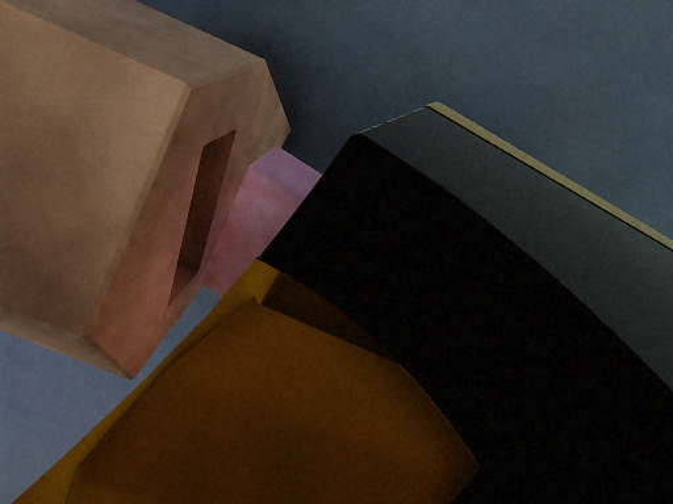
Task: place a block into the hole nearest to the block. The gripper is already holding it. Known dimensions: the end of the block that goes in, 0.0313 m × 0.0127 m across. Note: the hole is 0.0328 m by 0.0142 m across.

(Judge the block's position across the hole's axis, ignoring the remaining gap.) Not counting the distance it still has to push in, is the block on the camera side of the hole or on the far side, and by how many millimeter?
On the far side, 6 mm.
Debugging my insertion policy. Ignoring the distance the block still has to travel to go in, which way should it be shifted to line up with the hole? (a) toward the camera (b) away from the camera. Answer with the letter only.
a
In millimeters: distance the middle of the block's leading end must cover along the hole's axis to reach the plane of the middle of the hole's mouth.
4 mm
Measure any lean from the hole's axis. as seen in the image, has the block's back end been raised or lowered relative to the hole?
it's been lowered.
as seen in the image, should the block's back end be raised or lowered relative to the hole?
it should be raised.
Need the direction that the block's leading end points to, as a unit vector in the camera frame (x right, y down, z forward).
[-0.84, -0.54, -0.04]
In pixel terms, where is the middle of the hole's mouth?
[200, 221]
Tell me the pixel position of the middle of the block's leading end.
[234, 217]
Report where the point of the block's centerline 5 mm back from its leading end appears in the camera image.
[256, 232]
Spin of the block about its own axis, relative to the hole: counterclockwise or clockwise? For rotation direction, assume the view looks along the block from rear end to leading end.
Counterclockwise
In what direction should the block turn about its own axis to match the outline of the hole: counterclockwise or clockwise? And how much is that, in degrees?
7° clockwise
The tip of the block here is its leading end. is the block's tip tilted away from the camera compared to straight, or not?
yes
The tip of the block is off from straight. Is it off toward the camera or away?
away
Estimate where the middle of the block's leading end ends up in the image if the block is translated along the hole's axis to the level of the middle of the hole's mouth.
[214, 209]
